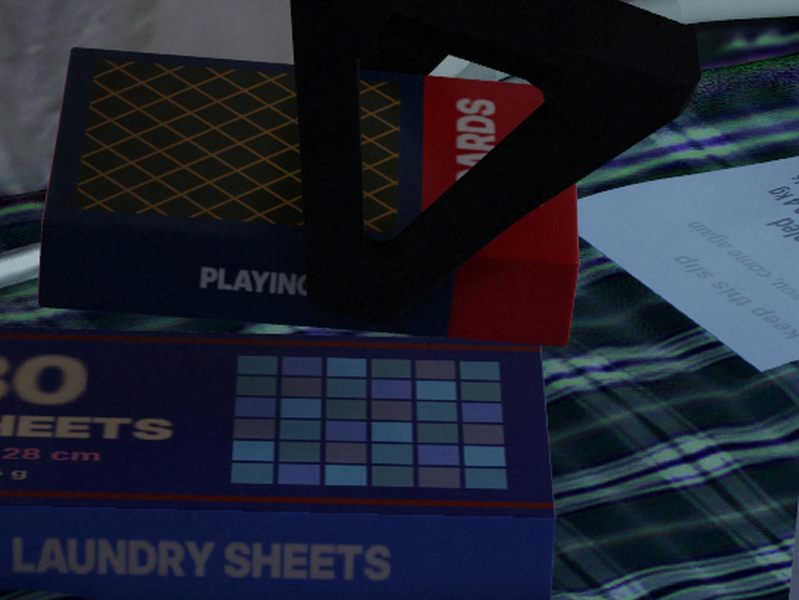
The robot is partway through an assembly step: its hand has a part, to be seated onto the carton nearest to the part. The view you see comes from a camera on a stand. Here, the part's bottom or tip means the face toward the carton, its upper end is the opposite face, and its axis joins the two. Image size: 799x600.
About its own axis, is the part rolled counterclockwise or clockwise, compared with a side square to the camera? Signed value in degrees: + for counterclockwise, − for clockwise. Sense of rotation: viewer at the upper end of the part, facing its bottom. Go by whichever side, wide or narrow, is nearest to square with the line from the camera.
1
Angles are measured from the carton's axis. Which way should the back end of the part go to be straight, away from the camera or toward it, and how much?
Away from the camera, 7 degrees.
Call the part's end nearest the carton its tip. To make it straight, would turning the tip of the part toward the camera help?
Yes
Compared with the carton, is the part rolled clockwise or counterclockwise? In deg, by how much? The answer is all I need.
Clockwise, 1°
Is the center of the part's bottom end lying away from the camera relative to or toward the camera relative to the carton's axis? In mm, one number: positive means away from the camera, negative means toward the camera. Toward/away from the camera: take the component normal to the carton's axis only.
12.9
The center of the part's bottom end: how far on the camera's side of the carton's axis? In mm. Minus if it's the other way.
-12.9
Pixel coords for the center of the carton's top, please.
(220, 416)
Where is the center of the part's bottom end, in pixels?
(309, 237)
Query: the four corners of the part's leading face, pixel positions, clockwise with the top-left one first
(63, 130), (561, 169), (569, 350), (36, 310)
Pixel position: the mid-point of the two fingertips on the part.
(342, 208)
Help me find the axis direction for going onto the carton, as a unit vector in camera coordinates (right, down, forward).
[-0.05, 0.89, 0.45]
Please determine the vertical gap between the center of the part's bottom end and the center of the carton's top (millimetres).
28.9 mm
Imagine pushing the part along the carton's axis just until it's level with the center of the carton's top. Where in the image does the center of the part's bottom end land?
(305, 383)
